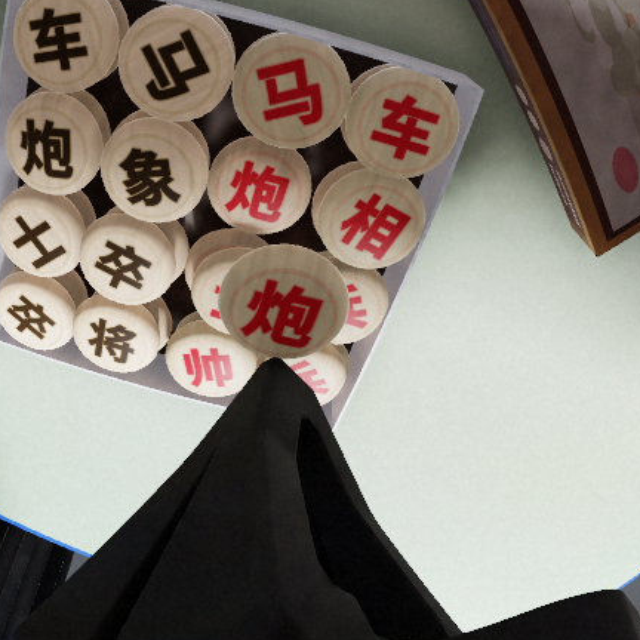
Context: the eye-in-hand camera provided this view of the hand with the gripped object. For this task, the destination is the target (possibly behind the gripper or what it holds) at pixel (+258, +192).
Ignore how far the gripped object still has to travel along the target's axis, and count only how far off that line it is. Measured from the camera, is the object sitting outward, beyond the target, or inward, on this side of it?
Outward
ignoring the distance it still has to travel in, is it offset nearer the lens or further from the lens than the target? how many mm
further from the lens, 9 mm
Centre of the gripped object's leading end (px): (284, 292)
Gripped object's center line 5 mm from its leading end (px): (283, 306)
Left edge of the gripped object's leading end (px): (224, 285)
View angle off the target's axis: 24 degrees
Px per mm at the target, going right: 4.0
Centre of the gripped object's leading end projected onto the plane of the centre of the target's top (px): (287, 227)
